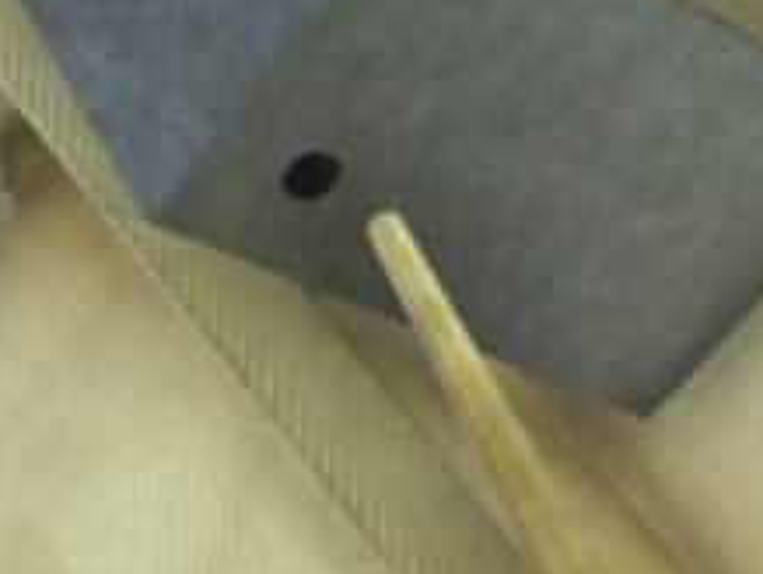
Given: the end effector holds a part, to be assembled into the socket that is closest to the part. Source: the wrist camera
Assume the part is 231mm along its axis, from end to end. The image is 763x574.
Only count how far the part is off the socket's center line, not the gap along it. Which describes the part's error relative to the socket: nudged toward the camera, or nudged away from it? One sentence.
It's nudged toward the camera.
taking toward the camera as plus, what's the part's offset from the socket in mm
+1.4 mm
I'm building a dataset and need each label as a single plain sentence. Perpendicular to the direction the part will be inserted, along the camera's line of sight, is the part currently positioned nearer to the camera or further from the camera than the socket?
It is positioned nearer to the camera.
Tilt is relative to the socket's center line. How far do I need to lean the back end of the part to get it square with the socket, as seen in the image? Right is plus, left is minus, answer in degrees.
3°
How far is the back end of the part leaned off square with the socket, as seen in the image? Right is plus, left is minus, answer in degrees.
-3°
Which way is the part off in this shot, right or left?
It's off to the right.
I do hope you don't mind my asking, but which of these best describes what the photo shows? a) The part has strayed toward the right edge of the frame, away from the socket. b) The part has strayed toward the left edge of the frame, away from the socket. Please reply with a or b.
a
